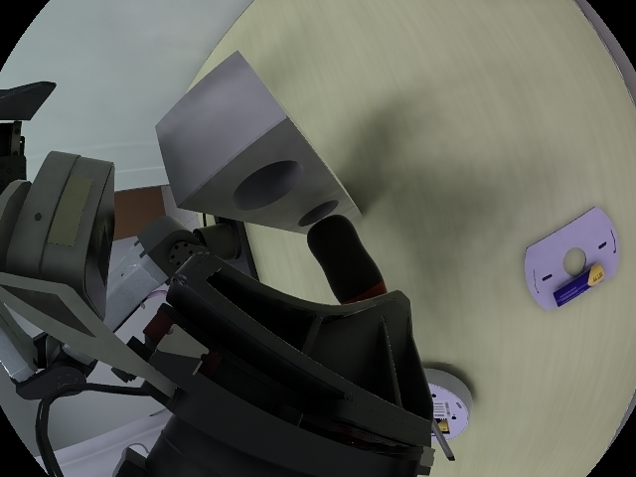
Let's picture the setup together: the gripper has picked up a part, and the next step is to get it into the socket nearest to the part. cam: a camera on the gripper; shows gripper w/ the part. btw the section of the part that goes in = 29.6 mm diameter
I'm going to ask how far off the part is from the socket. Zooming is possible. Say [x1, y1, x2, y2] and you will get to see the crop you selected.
[260, 190, 410, 340]
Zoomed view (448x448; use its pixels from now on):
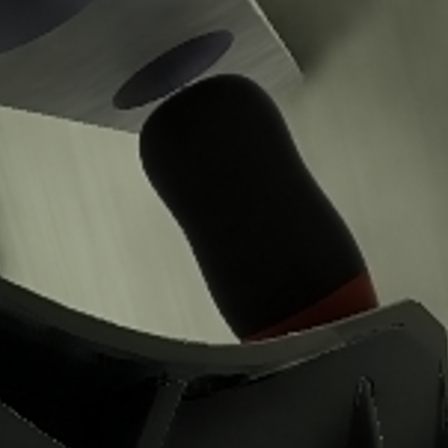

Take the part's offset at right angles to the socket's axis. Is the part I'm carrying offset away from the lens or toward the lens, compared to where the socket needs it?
It's offset toward the lens.

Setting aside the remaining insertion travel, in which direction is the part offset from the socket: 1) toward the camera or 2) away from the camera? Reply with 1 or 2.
1

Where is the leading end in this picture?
[185, 94]

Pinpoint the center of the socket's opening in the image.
[173, 71]

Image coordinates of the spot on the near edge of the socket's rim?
[162, 53]

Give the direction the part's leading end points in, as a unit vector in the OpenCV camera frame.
[-0.48, -0.86, 0.19]

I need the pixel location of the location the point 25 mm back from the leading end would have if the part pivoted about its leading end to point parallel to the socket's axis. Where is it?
[248, 200]

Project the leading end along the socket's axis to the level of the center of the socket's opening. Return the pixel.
[166, 63]
